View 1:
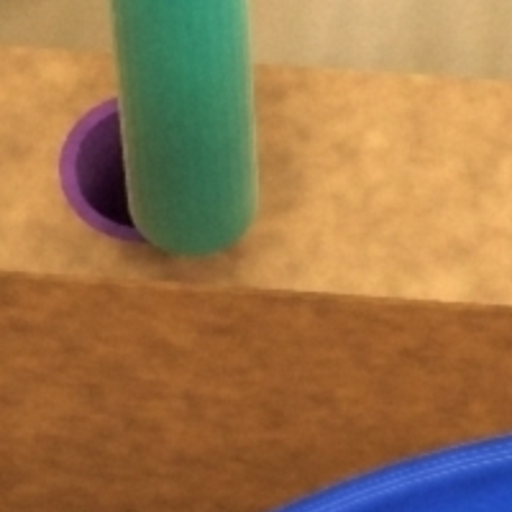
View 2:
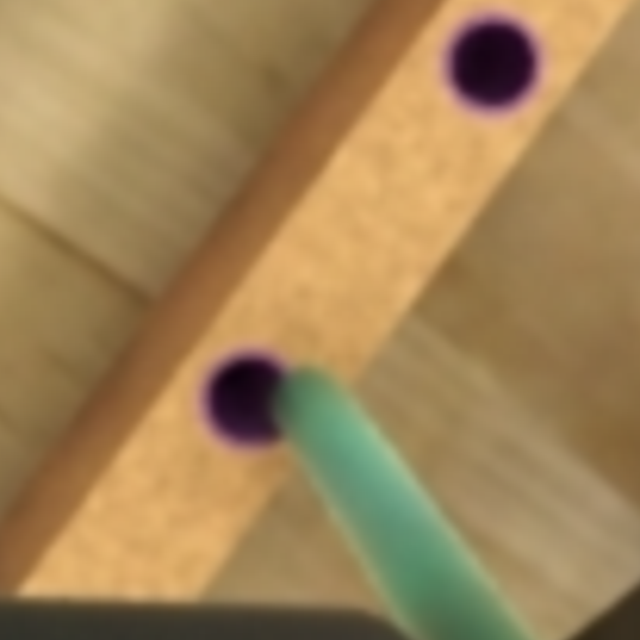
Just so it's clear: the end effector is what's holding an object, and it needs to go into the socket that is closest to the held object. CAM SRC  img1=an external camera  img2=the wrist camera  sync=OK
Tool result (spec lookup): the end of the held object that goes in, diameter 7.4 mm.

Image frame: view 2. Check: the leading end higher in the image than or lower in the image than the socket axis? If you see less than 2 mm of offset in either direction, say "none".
none
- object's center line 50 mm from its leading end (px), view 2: [382, 509]
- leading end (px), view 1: [194, 211]
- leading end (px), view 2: [307, 400]
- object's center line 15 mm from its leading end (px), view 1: [185, 83]
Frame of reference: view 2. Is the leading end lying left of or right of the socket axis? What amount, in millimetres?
right, 5.3 mm
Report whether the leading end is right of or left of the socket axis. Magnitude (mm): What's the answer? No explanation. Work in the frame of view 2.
right, 5.3 mm
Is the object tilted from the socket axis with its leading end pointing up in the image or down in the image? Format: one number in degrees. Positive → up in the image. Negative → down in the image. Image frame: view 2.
0
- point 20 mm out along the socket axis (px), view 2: [271, 437]
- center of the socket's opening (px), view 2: [249, 399]
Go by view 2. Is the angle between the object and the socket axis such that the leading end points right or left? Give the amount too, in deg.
0°
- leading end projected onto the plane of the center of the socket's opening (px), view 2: [304, 396]
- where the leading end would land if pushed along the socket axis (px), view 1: [195, 233]
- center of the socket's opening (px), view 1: [145, 166]
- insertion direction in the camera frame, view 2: [-0.12, -0.19, 0.97]
